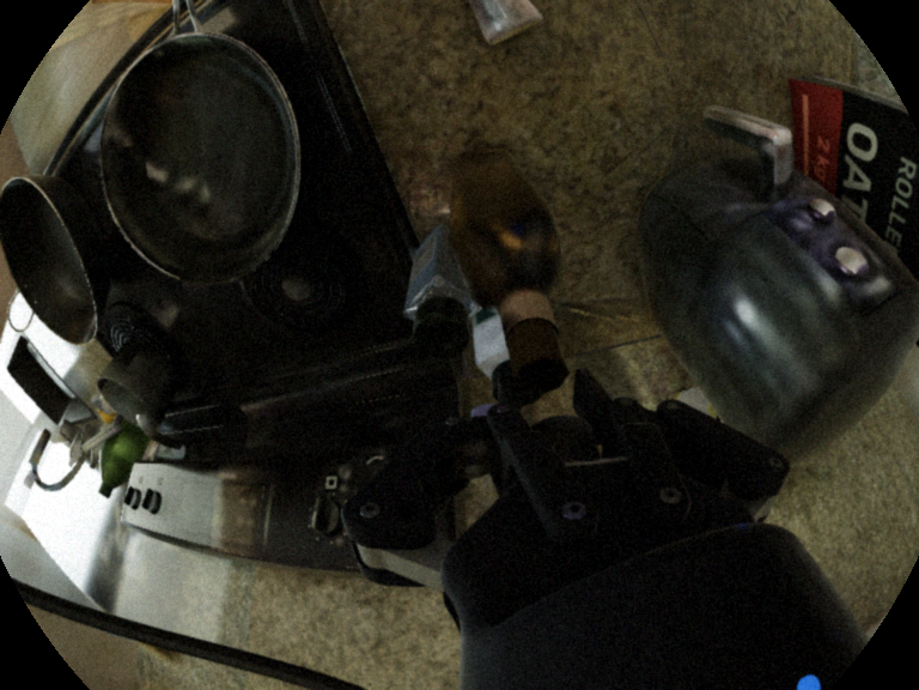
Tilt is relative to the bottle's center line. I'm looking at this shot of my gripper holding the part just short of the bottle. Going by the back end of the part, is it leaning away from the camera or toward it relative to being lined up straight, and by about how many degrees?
Toward the camera, 6°

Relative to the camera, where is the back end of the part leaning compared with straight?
Toward the camera

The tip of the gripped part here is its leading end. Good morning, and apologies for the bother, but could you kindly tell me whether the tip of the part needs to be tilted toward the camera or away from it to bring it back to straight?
Toward

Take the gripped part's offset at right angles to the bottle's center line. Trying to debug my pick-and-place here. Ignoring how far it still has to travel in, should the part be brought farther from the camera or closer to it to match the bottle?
Closer

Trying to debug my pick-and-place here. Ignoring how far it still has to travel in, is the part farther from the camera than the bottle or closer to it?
Farther

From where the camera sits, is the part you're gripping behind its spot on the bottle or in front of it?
Behind
